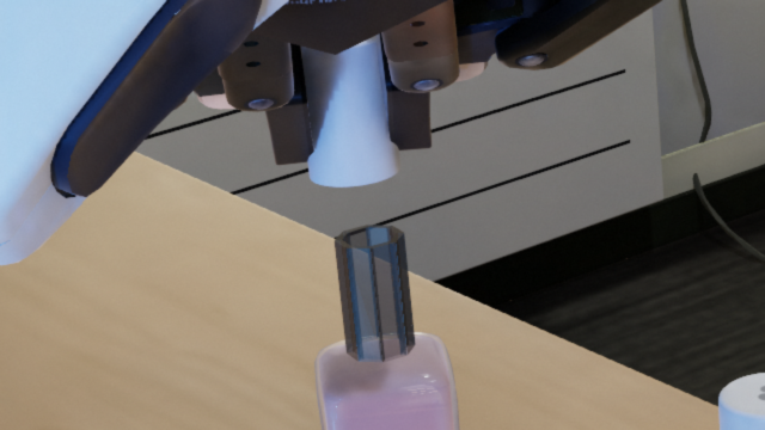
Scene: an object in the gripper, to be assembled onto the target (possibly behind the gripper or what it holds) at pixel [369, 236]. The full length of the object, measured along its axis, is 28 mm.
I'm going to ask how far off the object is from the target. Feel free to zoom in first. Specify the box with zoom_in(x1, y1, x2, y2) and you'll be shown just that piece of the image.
zoom_in(180, 0, 480, 300)
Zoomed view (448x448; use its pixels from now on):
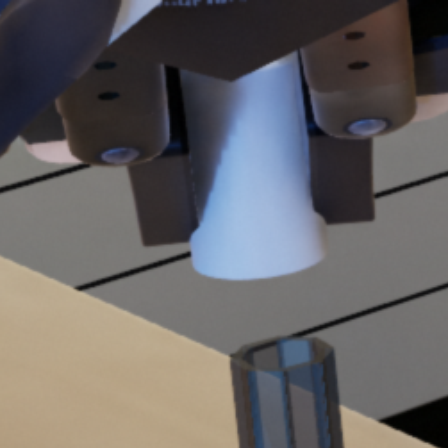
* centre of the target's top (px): (282,353)
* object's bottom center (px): (261,257)
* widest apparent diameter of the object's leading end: 137 px
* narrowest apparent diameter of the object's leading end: 41 px
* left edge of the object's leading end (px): (192,265)
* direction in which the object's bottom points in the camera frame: [0.11, 0.94, 0.32]
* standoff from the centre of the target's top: 12.6 mm
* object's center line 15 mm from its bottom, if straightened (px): (248,147)
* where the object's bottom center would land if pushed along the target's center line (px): (271,348)
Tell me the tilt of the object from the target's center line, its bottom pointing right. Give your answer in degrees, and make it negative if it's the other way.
0
